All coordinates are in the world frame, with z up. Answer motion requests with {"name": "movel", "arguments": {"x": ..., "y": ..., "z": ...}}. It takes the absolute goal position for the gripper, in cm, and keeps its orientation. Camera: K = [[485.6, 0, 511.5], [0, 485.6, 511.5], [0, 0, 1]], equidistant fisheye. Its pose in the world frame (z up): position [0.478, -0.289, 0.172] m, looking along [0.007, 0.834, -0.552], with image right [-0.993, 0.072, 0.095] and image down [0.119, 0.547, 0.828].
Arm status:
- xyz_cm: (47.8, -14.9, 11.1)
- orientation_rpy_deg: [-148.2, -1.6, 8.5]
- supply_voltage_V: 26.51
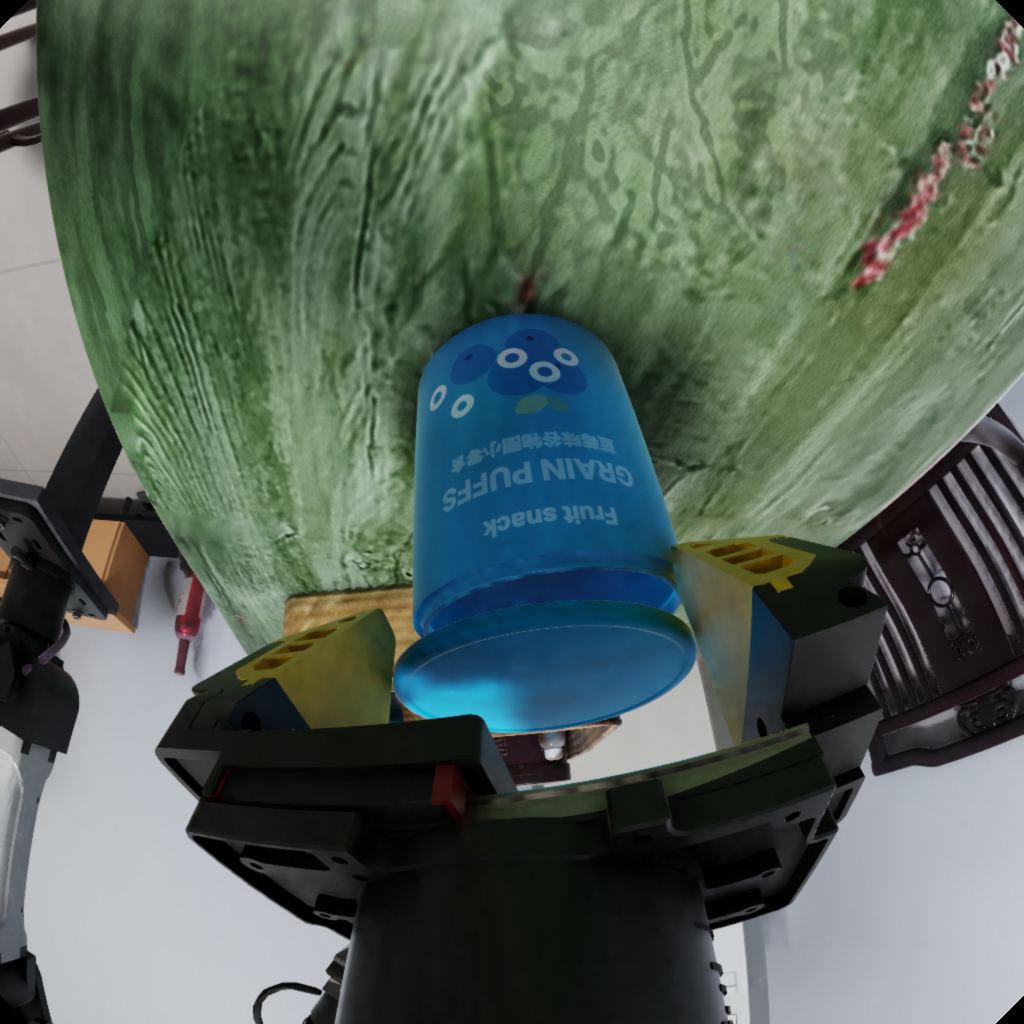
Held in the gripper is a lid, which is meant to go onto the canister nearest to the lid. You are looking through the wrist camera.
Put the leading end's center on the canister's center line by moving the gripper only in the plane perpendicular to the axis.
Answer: {"name": "movel", "arguments": {"x": 47.3, "y": -15.1, "z": 11.1}}

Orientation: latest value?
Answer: [-148.2, -1.6, 8.5]
